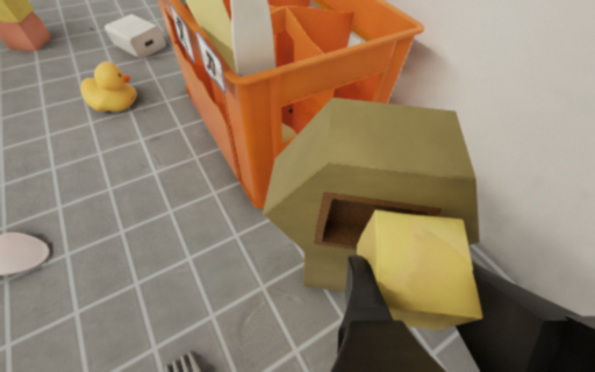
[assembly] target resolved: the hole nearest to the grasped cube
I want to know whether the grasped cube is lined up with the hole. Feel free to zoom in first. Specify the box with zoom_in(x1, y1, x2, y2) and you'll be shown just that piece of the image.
zoom_in(225, 2, 595, 372)
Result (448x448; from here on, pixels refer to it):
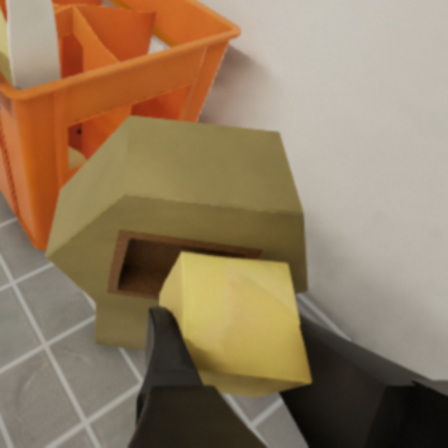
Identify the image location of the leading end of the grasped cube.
(216, 278)
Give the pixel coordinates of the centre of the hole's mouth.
(174, 274)
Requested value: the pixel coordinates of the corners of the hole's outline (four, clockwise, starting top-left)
(129, 238), (251, 253), (209, 302), (115, 290)
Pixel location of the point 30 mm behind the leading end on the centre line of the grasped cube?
(226, 368)
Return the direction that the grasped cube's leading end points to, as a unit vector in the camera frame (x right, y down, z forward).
[0.10, -0.84, 0.53]
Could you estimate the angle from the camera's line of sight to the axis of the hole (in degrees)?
62 degrees
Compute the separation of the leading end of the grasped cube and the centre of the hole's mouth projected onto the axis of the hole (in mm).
2.4 mm
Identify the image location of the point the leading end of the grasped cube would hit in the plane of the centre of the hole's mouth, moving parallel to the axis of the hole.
(215, 272)
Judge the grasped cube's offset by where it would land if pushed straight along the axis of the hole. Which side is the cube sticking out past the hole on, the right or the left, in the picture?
right
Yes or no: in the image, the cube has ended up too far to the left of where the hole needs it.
No
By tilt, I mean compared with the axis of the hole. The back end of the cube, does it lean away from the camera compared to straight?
Yes
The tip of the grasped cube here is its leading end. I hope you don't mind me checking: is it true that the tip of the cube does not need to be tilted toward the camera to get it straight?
Yes
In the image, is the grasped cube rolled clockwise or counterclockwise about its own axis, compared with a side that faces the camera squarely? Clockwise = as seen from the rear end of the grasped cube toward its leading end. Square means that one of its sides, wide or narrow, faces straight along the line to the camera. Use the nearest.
Clockwise
